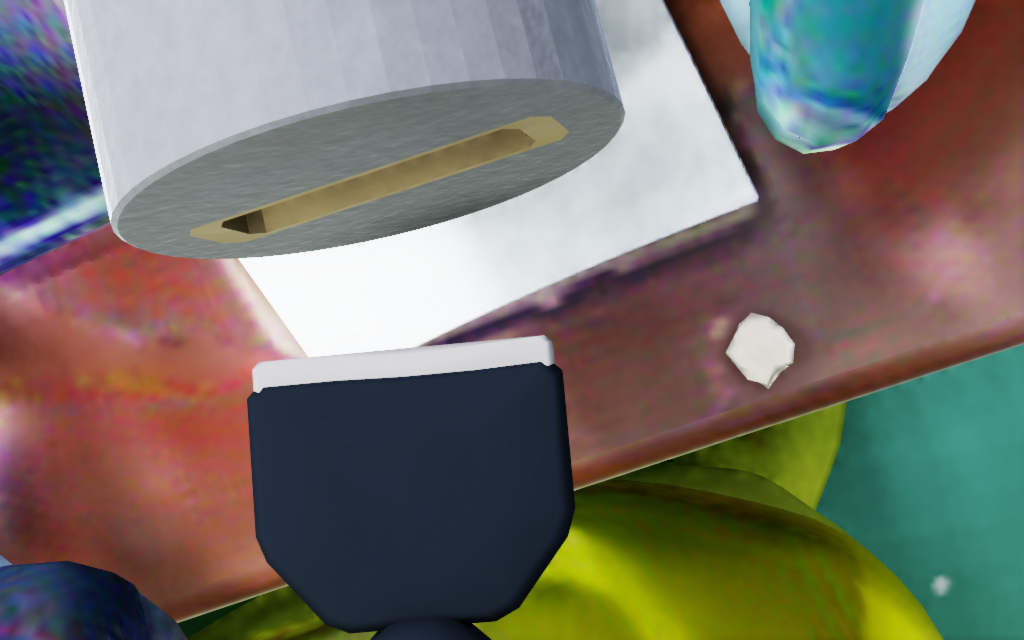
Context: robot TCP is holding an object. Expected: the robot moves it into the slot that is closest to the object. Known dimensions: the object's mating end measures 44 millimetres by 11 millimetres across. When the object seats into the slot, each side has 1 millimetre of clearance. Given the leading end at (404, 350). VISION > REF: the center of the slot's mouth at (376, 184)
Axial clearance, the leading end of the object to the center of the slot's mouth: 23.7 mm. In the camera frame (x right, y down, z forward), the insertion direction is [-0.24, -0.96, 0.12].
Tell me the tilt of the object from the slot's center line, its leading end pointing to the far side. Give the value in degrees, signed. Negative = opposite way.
-1
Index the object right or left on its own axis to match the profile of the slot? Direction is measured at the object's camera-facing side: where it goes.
left
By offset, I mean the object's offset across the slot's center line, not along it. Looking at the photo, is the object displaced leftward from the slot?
Yes
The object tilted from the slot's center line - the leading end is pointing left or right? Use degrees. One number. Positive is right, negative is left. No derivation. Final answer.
+9
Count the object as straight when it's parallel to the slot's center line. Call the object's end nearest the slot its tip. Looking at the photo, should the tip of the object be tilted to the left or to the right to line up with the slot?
To the left.
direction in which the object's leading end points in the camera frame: [-0.09, -0.99, 0.11]
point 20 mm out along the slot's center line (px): (409, 320)
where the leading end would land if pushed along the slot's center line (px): (366, 191)
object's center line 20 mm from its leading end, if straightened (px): (437, 489)
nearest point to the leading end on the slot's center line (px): (415, 345)
